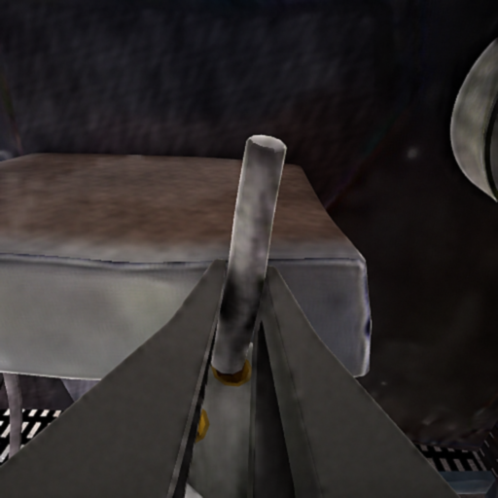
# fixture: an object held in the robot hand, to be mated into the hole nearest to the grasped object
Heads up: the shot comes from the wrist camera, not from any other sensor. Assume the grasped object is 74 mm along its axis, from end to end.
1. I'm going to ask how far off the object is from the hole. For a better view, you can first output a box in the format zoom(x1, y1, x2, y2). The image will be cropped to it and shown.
zoom(100, 250, 310, 460)
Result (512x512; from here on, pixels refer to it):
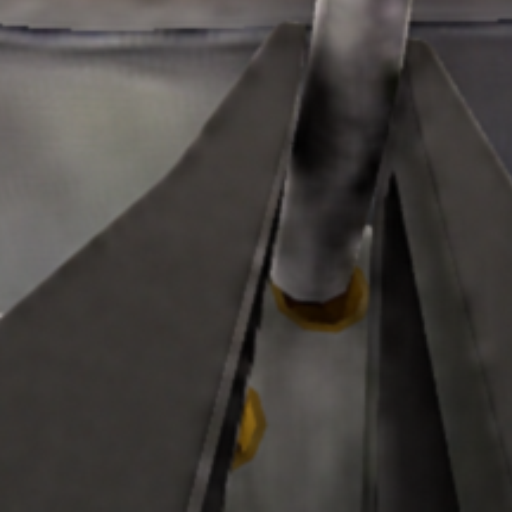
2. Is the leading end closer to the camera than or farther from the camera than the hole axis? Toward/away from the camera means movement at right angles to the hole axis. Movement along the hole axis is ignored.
Closer
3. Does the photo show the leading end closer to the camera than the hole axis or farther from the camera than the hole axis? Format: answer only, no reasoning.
Closer
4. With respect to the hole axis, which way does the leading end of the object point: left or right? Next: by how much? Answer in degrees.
0°
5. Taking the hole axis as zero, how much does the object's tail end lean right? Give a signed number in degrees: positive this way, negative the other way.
0
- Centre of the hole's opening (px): (321, 289)
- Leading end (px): (309, 268)
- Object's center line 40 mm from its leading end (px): (355, 44)
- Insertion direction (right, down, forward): [-0.17, 0.78, 0.60]
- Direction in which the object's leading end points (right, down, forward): [-0.16, 0.79, 0.60]
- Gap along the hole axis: 15 mm
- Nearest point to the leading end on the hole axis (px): (336, 226)
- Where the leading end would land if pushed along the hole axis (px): (295, 331)
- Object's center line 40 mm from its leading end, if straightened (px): (358, 46)
